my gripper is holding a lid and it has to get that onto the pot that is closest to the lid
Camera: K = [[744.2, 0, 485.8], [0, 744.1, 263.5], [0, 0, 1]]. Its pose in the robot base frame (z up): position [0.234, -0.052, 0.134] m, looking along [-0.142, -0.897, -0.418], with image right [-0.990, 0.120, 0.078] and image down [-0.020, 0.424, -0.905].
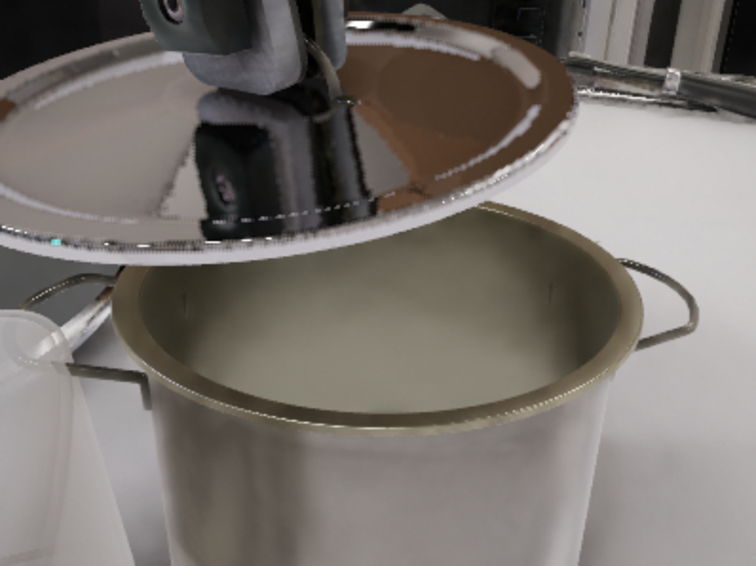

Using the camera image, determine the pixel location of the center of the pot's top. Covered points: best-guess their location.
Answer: (390, 271)
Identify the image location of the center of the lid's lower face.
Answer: (277, 106)
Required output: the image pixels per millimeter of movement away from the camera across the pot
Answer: 2.3
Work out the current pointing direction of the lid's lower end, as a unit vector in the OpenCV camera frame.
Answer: [0.02, 0.84, 0.54]
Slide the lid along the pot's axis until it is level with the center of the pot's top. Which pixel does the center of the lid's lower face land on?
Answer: (284, 280)
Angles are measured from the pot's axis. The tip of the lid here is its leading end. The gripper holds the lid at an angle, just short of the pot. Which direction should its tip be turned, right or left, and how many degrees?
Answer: Left, 7 degrees
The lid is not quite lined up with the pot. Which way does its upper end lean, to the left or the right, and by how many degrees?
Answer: To the left, 7°
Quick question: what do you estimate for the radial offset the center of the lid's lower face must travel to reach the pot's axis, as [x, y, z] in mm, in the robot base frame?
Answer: [-19.5, -4.4, 0.0]
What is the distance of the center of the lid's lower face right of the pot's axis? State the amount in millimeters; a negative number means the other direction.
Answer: -20
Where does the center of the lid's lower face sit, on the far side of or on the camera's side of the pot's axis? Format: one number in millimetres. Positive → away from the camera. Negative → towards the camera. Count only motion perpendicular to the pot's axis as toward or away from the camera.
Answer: -3
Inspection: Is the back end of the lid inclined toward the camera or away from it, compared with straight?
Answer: The back end is inclined 7° toward the camera.
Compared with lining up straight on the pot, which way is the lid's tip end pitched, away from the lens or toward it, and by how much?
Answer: Away from the lens, 7°
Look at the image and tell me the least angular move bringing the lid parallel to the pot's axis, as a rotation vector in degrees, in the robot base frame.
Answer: [7, -6, 0]
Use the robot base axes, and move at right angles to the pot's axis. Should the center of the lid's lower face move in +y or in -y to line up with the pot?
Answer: -y
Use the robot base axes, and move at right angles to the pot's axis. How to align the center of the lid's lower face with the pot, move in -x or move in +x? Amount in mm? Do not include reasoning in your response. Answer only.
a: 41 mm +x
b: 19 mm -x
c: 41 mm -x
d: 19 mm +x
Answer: b
